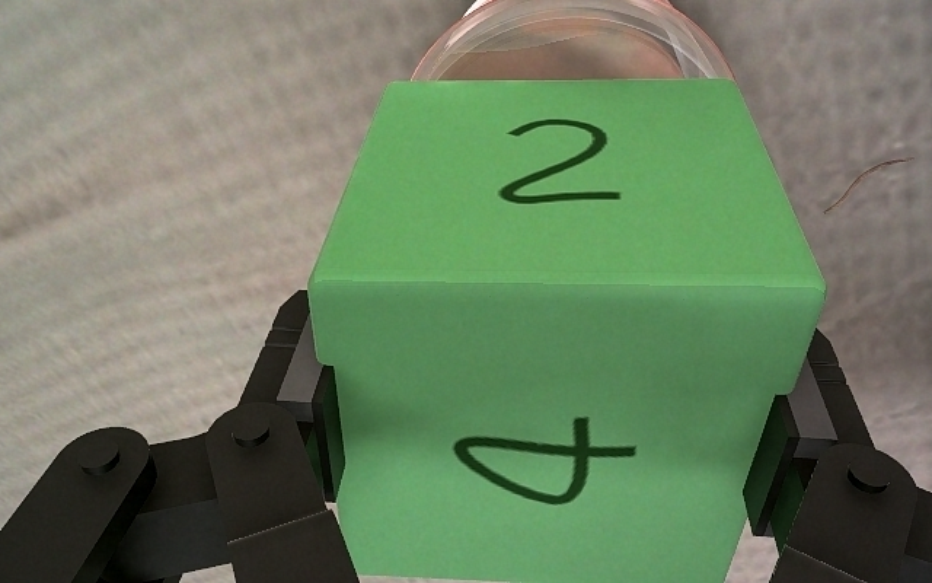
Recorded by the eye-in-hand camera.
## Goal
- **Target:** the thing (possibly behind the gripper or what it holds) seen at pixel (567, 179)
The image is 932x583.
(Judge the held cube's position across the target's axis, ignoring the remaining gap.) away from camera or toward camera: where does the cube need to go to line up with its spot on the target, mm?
toward camera, 6.6 mm

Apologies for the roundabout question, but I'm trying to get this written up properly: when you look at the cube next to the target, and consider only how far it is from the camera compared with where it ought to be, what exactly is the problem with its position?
It's too far from the camera

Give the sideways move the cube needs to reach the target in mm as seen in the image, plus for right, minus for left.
+4.9 mm

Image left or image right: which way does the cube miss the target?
Image left

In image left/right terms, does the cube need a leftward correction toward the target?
No
